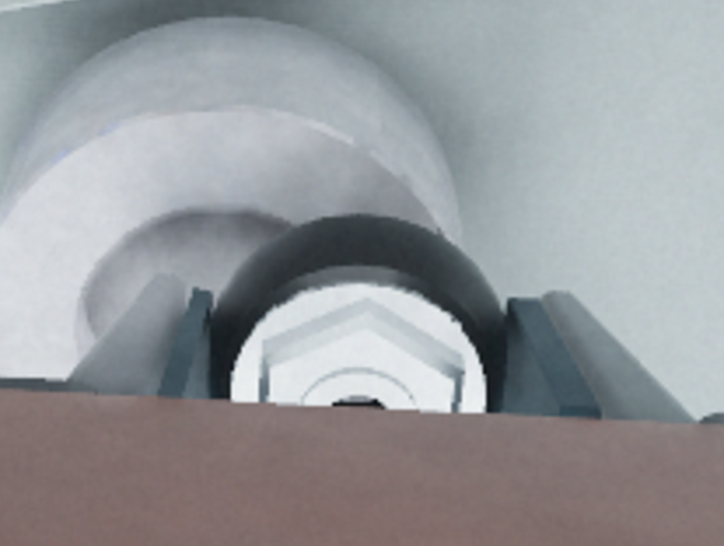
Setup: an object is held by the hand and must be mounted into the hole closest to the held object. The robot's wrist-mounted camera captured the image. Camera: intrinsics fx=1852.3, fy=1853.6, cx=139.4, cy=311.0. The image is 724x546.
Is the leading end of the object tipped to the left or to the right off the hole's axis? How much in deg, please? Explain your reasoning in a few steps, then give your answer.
Leading end at [356, 351]
10 mm back along its center line: [357, 400]
If it were straight, that would be at [359, 405]
The difference has a component of 1.9 px to the left
At about 10.64 px/mm, that's 1.9 / 10.64 = 0.2 mm
Its rear end leans asin(0.2 / 10) = 1° that way, so its leading end points to the right
=> 1 deg right
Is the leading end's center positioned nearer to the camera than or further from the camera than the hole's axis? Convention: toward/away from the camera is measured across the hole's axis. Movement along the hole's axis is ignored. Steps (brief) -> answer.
Leading end at [356, 351], hole at [220, 337]
Gap along the axis ≈ 14.3 mm
Pushed straight in, it lands at [353, 281]
Its miss has a component of 59.0 px nearer to the camera
Scale that way ≈ 8.09 px/mm
Offset = 59.0 / 8.09 = 7.3 mm
=> nearer
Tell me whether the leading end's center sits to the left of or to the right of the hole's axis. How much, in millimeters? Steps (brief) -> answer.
Leading end at [356, 351], hole at [220, 337]
Gap along the axis ≈ 14.3 mm
Pushed straight in, it lands at [353, 281]
Its miss has a component of 132.0 px to the right
Scale that way ≈ 9.35 px/mm
Offset = 132.0 / 9.35 = 14.1 mm
=> 14.1 mm right
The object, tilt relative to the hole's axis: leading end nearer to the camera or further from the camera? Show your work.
Leading end at [356, 351]
10 mm back along its center line: [357, 400]
If it were straight, that would be at [359, 405]
The difference has a component of 5.1 px nearer to the camera
At about 8.91 px/mm, that's 5.1 / 8.91 = 0.6 mm
Its rear end leans asin(0.6 / 10) = 3° that way, so its leading end points further from the camera
=> further
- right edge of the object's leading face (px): [508, 355]
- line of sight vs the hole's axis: 31 deg
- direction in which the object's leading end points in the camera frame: [0.10, -0.45, 0.89]
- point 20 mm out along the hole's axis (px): [212, 440]
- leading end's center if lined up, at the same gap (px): [214, 409]
